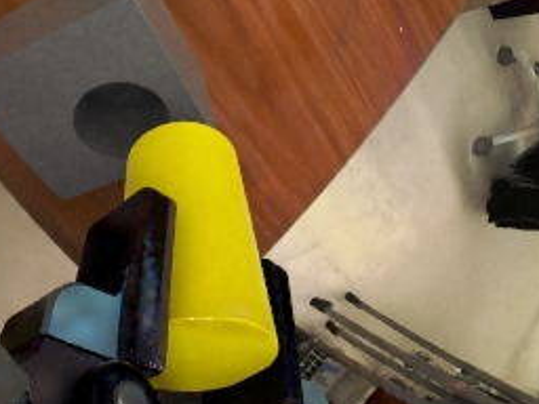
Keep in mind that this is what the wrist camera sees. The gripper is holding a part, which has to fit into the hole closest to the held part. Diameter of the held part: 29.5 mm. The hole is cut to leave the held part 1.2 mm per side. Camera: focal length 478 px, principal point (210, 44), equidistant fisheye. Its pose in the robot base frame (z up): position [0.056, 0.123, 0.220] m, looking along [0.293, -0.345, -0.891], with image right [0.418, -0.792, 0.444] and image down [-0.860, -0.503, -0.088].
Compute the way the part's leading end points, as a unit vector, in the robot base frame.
[0.58, -0.04, -0.81]

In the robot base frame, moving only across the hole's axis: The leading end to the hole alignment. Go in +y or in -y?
+y

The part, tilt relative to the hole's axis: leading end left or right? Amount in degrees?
Right, 3 deg

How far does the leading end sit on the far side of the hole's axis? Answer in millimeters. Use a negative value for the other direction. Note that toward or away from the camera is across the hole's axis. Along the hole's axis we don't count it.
-7.4

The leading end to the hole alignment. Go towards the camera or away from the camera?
Away

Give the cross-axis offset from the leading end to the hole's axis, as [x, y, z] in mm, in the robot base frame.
[-12.9, 9.8, -9.5]

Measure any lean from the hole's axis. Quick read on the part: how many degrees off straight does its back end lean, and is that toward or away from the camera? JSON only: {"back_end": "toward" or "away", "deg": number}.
{"back_end": "toward", "deg": 5}
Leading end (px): (182, 166)
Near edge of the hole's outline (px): (118, 81)
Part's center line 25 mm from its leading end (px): (187, 233)
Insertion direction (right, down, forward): [-0.13, -0.49, 0.86]
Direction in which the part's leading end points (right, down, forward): [-0.09, -0.41, 0.91]
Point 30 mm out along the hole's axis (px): (120, 190)
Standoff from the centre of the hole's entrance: 29.1 mm
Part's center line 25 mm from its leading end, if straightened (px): (192, 239)
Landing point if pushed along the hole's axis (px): (174, 102)
